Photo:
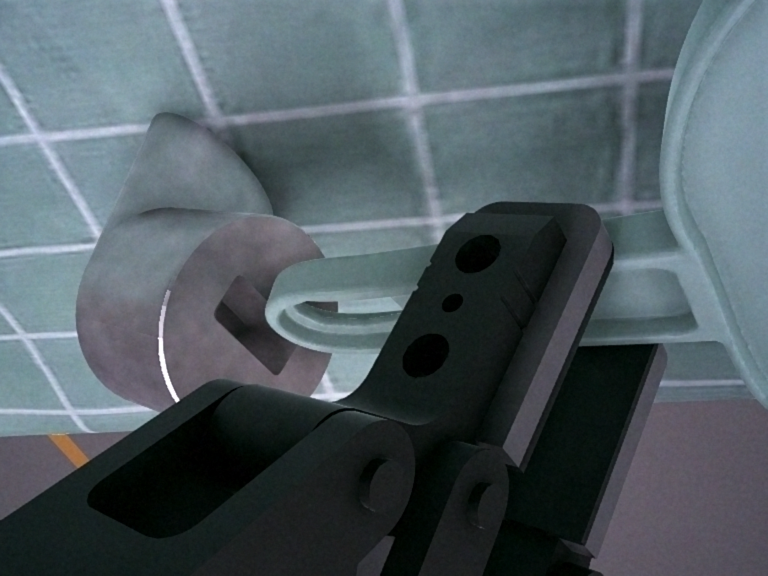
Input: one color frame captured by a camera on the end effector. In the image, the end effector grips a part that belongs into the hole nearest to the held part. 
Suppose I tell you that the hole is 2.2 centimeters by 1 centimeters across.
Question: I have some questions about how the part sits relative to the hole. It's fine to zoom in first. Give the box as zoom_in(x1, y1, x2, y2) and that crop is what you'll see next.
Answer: zoom_in(140, 220, 400, 480)
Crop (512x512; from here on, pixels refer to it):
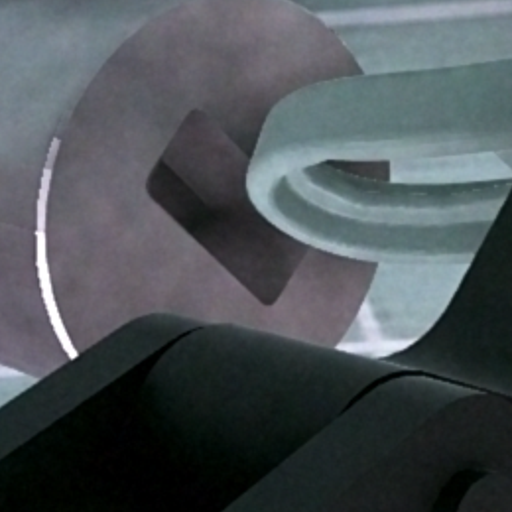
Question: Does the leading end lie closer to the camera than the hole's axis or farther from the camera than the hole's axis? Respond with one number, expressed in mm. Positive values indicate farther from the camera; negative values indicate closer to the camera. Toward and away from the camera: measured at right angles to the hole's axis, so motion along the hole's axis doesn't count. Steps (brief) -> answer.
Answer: Leading end at (271,183), hole at (234,209)
Gap along the axis ≈ 3.3 mm
Pushed straight in, it lands at (249,179)
Its miss has a component of 9.0 px farther from the camera
Scale that way ≈ 7.76 px/mm
Offset = 9.0 / 7.76 = 1.2 mm
Final answer: 1.2
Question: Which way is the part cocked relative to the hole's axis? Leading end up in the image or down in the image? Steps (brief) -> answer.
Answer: Leading end at (271,183)
20 mm back along its center line: (435,167)
If it were straight, that would be at (413,211)
The difference has a component of 48.3 px up in the image
At about 10.94 px/mm, that's 48.3 / 10.94 = 4.4 mm
Its tail end leans asin(4.4 / 20) = 13° that way, so its leading end points down in the image
Final answer: down
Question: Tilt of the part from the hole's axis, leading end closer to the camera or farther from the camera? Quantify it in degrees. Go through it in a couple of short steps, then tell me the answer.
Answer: If it were straight, the part would be seen about 41° from end-on
It's seen about 49° from end-on
Its tail end leans 49 - 41 = 8° farther from the camera, so its leading end points closer to the camera
Final answer: closer, 8°
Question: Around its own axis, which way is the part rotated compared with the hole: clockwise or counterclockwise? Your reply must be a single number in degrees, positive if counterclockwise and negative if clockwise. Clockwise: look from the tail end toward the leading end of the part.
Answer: 2
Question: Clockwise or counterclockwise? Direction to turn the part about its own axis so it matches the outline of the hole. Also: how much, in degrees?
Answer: clockwise, 2°
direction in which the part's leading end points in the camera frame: [-0.83, 0.09, 0.55]
